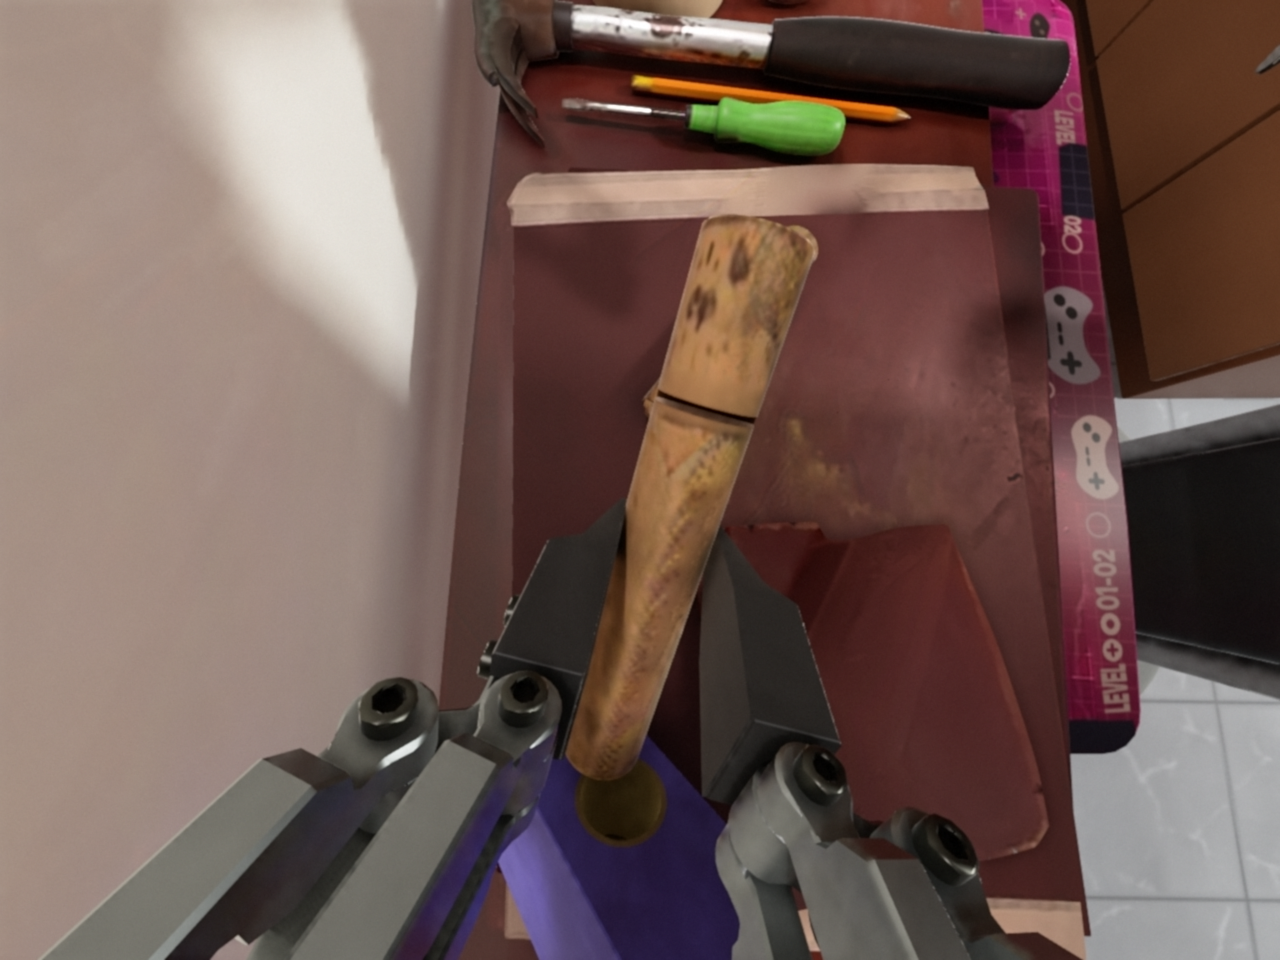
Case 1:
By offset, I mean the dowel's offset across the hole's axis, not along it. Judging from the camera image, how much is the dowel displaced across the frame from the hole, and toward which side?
8.0 mm toward the left

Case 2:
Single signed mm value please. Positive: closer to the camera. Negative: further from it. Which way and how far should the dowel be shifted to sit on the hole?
1.4

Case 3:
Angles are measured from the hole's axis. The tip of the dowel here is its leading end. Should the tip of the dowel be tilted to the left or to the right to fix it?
The tip should be tilted to the right.

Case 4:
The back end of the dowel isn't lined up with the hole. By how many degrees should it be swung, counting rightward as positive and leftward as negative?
-8°
